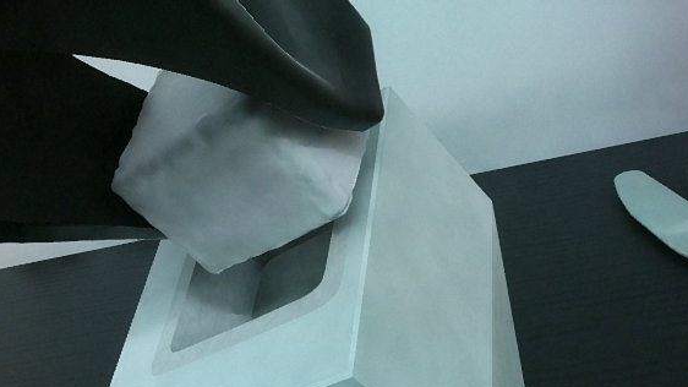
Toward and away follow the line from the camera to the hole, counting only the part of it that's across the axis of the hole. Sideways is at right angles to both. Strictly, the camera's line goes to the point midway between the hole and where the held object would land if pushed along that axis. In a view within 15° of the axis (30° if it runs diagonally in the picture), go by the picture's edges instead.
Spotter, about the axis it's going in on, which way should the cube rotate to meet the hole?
Counterclockwise
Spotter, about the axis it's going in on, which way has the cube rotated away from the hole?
Clockwise
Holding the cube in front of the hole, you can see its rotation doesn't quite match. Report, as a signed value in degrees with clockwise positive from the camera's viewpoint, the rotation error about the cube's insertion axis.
+3 degrees
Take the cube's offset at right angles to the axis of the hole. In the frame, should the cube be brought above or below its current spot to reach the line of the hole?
Below
